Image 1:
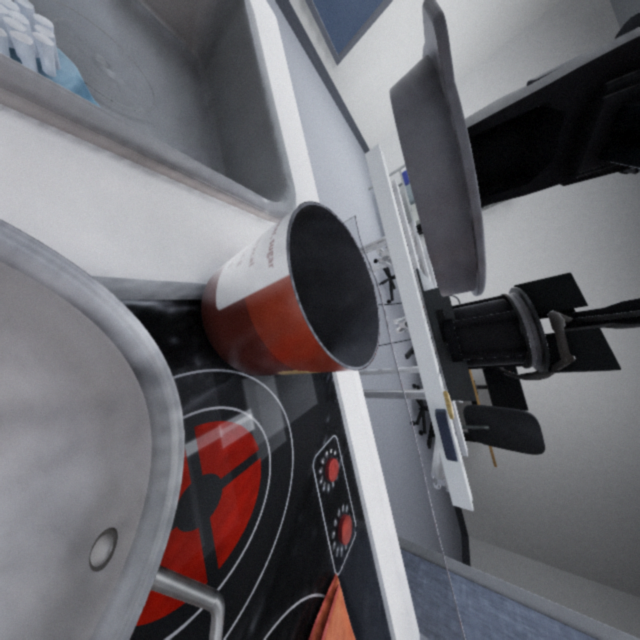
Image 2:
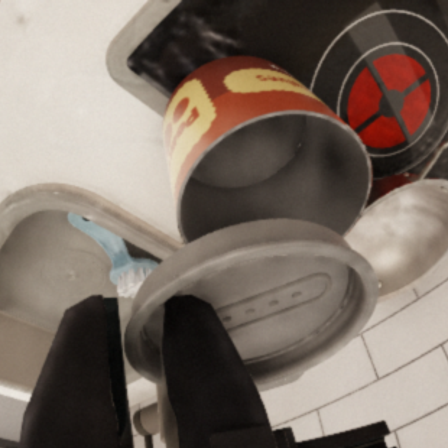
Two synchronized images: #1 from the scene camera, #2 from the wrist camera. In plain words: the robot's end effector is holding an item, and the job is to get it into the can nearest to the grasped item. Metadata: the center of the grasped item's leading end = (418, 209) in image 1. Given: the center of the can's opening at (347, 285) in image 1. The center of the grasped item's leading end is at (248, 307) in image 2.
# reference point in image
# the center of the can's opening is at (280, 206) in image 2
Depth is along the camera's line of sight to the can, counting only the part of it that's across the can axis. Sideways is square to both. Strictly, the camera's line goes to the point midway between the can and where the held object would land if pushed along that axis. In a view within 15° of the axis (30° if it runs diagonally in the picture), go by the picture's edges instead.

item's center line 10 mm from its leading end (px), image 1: (454, 192)
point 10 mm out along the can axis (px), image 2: (291, 228)
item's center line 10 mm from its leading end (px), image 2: (257, 339)
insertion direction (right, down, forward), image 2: [-0.07, -0.77, 0.64]
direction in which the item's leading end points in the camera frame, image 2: [-0.08, -0.75, 0.65]
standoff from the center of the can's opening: 29.3 mm
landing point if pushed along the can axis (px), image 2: (226, 230)
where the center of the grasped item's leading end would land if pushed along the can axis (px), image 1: (344, 246)

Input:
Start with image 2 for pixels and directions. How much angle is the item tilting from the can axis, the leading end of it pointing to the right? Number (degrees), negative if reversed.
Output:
-1

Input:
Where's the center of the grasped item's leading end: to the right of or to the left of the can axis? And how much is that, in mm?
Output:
left, 18.7 mm

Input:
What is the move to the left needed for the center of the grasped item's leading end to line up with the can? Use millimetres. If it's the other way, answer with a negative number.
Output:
-18.7

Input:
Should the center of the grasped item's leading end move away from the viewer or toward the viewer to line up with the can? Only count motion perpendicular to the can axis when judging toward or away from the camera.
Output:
toward

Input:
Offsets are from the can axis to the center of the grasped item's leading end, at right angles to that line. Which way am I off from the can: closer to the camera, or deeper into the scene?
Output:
Deeper into the scene.
